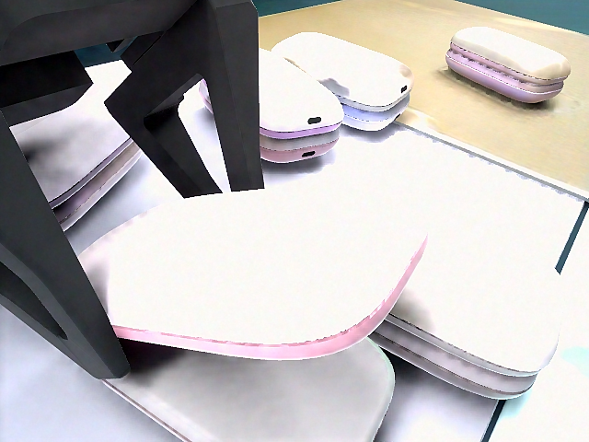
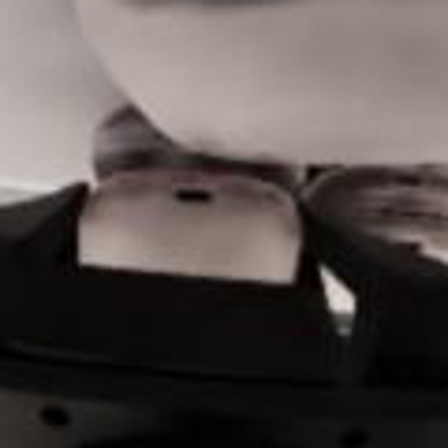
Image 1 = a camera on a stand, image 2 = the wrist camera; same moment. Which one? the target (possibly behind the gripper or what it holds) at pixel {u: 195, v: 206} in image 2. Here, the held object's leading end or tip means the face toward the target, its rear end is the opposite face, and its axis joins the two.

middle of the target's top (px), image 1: [232, 337]
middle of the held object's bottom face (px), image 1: [238, 279]
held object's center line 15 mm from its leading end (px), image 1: [218, 228]
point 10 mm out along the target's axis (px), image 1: [234, 314]
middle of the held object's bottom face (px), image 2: [185, 289]
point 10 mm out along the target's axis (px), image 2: [192, 239]
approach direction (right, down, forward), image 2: [0.09, -0.94, 0.33]
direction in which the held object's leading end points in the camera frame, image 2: [0.06, -0.66, 0.75]
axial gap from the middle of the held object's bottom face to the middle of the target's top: 24.8 mm
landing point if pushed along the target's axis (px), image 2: [192, 206]
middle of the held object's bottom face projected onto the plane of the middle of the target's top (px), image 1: [232, 340]

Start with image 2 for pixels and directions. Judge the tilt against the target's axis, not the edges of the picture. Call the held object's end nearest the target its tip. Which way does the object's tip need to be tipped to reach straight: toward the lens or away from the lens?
Toward the lens, by 29°.

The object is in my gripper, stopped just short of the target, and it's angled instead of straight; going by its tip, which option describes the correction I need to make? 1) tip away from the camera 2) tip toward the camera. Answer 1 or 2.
2

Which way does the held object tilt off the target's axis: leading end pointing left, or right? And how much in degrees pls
left, 1°

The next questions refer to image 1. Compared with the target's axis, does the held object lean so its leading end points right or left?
right
